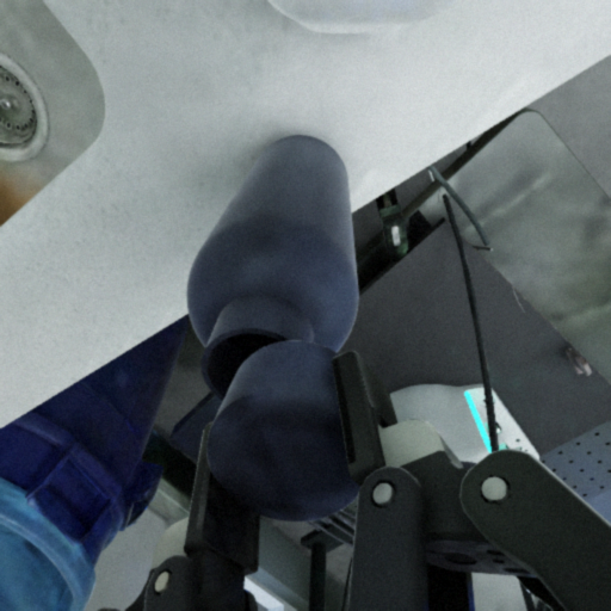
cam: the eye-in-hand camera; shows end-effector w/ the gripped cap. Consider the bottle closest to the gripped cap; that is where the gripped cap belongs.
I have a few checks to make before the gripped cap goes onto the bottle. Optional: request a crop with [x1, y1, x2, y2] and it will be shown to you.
[130, 220, 450, 540]
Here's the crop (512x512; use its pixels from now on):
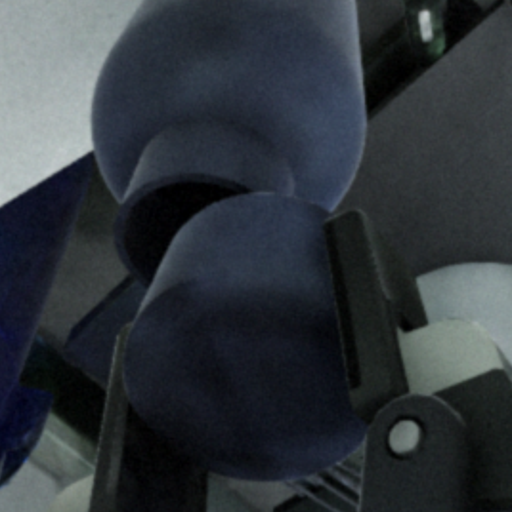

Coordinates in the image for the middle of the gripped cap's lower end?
(270, 287)

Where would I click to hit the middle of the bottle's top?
(201, 245)

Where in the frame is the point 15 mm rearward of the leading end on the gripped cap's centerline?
(260, 337)

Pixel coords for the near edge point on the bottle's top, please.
(210, 173)

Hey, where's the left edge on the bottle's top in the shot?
(112, 230)

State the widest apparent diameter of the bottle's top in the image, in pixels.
176

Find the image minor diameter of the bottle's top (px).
131

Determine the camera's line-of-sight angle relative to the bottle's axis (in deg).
42

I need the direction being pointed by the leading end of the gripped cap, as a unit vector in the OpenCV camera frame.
[0.10, -0.38, 0.92]

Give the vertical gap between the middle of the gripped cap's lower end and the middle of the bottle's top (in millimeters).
9.5

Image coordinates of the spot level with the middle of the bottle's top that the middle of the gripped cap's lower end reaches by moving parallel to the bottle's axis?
(273, 254)

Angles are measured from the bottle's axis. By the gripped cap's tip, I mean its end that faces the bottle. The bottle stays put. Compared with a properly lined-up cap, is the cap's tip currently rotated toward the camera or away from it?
The tip is rotated 9° away from the camera.

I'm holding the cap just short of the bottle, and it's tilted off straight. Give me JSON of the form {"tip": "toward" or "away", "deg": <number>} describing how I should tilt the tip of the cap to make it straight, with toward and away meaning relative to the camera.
{"tip": "toward", "deg": 9}

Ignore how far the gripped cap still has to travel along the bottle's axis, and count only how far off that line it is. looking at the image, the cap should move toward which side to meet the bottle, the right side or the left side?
the left side

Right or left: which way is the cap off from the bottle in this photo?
It's off to the right.
